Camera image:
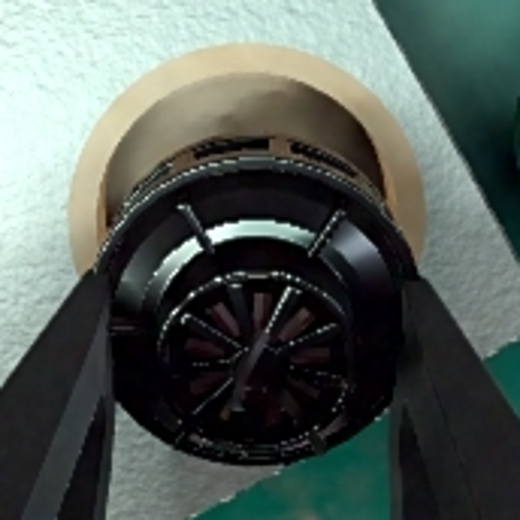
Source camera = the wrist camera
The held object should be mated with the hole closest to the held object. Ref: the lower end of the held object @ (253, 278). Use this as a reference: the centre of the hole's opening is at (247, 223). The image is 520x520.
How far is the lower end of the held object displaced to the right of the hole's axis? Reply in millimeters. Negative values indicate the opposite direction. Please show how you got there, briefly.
Leading end at (253, 278), hole at (247, 223)
Gap along the axis ≈ 4.6 mm
Pushed straight in, it lands at (252, 268)
Its miss has a component of 6.2 px to the right
Scale that way ≈ 7.7 px/mm
Offset = 6.2 / 7.7 = 0.8 mm
Final answer: 0.8
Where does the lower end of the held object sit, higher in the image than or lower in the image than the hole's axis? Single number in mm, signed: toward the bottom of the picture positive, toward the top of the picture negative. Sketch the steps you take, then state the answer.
Leading end at (253, 278), hole at (247, 223)
Gap along the axis ≈ 4.6 mm
Pushed straight in, it lands at (252, 268)
Its miss has a component of 45.4 px toward the bottom of the picture
Scale that way ≈ 7.45 px/mm
Offset = 45.4 / 7.45 = 6.1 mm
Final answer: 6.1
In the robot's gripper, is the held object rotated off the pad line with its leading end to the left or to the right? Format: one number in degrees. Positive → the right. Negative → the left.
-1
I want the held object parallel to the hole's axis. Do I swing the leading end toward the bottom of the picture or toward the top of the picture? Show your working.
Leading end at (253, 278)
30 mm back along its center line: (257, 381)
If it were straight, that would be at (261, 361)
The difference has a component of 20.6 px toward the bottom of the picture
At about 9.2 px/mm, that's 20.6 / 9.2 = 2.2 mm
Its back end leans asin(2.2 / 30) = 4° that way, so its leading end points toward the top of the picture
Final answer: Down
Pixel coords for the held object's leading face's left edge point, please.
(101, 276)
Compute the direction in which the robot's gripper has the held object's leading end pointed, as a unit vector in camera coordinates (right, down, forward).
[0.05, -0.22, 0.97]
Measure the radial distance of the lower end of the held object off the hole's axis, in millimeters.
6.2 mm
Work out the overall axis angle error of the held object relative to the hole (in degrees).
4 deg
